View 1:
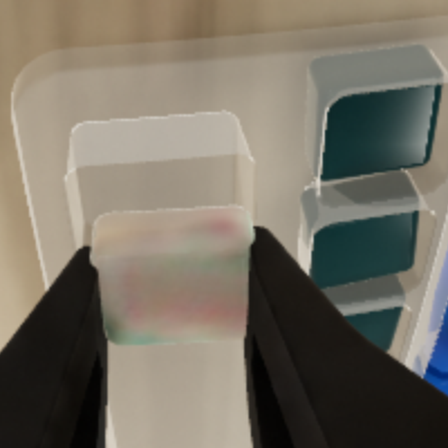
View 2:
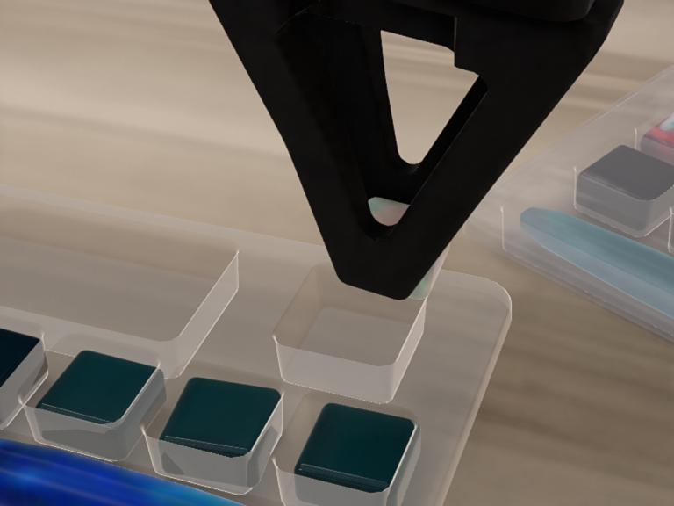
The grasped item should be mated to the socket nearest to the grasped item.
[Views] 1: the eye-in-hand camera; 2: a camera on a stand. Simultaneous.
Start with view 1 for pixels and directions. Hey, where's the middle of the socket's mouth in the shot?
(163, 223)

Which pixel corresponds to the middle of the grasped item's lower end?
(175, 253)

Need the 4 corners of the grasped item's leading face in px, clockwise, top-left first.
(93, 206), (248, 197), (251, 293), (109, 301)

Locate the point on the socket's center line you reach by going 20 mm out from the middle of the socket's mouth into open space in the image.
(176, 323)

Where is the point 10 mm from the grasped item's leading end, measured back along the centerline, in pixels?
(177, 304)

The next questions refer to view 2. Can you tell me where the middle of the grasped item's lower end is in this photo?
(394, 267)

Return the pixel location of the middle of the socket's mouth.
(352, 311)

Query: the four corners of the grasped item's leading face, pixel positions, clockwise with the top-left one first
(365, 230), (449, 252), (425, 306), (335, 282)

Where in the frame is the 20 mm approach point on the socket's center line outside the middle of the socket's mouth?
(350, 236)

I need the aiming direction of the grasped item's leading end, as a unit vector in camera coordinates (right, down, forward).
[-0.10, 0.82, 0.57]

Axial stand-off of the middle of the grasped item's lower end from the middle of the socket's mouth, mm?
14.8 mm

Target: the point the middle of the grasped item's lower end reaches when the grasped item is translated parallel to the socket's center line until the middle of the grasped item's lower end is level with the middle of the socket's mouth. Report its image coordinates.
(394, 322)

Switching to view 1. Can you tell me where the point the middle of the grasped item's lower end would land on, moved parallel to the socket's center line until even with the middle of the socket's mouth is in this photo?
(166, 180)

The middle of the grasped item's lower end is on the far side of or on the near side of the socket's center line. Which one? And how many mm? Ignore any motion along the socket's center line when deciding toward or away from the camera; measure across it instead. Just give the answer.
9.5 mm to the near side

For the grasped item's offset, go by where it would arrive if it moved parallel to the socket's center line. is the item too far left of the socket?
no

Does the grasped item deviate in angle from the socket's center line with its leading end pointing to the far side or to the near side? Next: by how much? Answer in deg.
6.4° to the far side

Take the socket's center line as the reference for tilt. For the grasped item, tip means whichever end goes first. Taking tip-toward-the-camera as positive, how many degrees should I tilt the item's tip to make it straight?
6.4 degrees

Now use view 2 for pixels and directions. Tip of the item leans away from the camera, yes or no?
No

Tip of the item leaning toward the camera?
Yes
